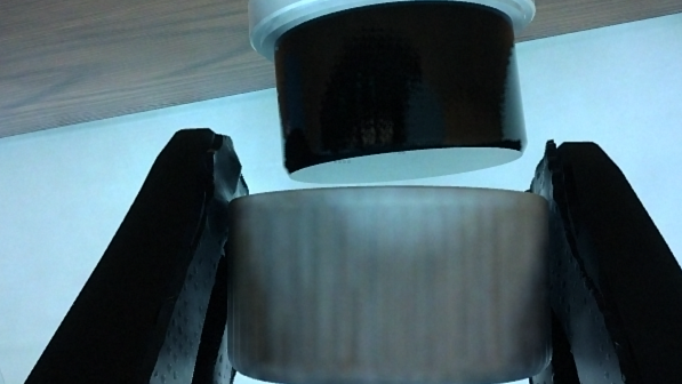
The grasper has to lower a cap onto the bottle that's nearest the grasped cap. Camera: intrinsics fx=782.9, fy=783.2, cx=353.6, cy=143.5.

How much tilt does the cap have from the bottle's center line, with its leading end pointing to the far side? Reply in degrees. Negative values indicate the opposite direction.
1
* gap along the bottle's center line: 3.8 mm
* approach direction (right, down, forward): [-0.09, -0.98, 0.16]
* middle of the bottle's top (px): (405, 167)
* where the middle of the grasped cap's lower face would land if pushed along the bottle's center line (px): (382, 164)
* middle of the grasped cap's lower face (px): (386, 203)
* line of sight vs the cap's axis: 85°
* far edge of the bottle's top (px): (405, 180)

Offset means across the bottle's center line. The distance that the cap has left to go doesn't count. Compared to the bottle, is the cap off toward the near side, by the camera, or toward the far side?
Toward the near side, 4.4 mm.
